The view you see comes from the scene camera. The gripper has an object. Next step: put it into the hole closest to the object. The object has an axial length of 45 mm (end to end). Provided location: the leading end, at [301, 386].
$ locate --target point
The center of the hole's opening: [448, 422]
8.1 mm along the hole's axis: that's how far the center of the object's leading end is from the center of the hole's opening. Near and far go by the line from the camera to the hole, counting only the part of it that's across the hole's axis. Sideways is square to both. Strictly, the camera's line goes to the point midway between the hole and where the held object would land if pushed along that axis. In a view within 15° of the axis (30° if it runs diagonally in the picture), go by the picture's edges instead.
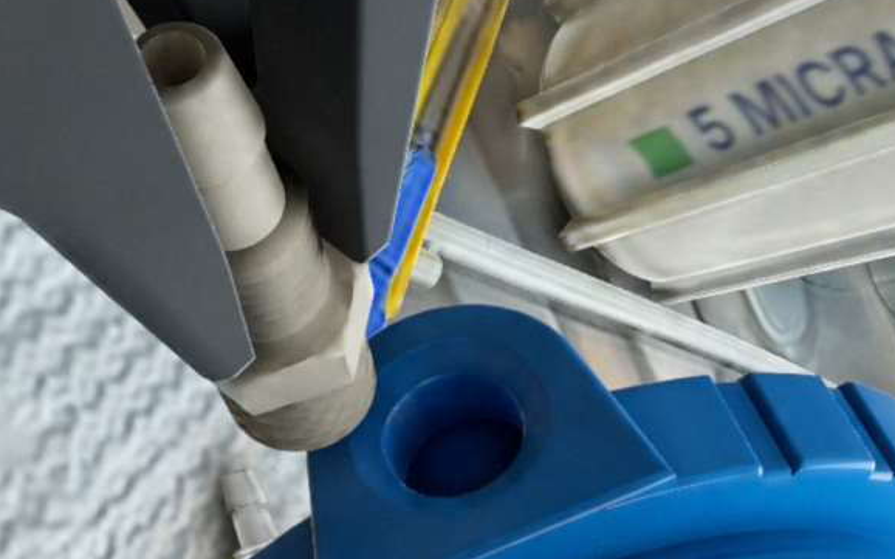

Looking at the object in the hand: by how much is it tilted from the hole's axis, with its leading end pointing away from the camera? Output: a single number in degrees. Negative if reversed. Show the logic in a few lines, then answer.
If it were straight, the object would be seen about 39° from end-on
It's seen about 28° from end-on
Its tail end leans 39 - 28 = 11° closer to the camera, so its leading end points farther from the camera
=> 11

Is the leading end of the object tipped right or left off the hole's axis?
Left

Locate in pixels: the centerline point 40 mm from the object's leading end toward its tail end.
[190, 106]

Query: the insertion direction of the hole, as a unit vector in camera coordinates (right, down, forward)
[0.17, 0.47, 0.87]

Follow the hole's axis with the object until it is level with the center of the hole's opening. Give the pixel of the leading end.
[330, 433]

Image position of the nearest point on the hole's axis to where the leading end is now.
[425, 373]

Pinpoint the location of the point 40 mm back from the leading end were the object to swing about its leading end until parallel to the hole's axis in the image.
[95, 43]

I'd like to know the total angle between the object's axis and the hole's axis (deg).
13 deg
